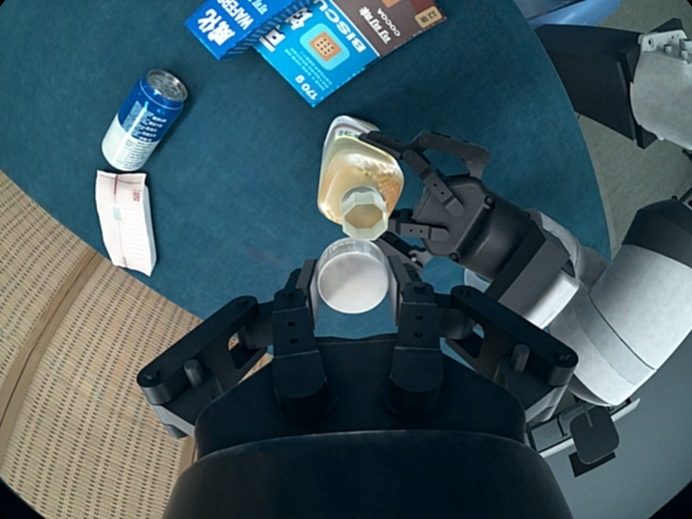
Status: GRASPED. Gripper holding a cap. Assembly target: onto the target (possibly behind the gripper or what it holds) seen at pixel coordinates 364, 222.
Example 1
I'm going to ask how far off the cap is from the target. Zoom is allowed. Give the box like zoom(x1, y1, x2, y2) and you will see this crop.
zoom(280, 180, 430, 330)
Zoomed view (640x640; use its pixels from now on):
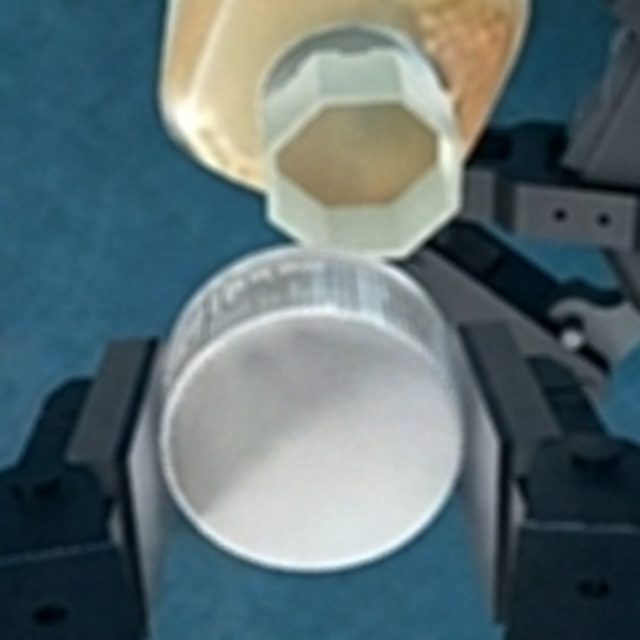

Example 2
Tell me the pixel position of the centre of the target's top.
(362, 180)

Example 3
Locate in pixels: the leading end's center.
(310, 378)

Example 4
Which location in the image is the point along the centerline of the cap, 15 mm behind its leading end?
(312, 438)

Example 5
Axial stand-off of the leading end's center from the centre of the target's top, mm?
38.0 mm

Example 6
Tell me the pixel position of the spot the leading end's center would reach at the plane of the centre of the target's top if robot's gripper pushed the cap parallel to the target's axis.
(299, 212)

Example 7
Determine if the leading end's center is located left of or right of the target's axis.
left

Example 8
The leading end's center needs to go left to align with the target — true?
no

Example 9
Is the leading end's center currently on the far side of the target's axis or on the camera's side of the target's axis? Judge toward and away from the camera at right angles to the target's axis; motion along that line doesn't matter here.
far side

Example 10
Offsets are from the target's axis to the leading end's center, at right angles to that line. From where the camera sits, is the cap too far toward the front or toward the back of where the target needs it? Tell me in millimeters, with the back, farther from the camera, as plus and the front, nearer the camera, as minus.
+4.4 mm

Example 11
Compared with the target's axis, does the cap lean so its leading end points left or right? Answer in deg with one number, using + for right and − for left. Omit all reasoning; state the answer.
0

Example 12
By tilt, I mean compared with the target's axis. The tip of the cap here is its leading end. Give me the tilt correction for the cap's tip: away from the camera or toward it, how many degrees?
Toward the camera, 14°

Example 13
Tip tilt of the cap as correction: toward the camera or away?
As correction, the tip should be tilted 14° toward the camera.
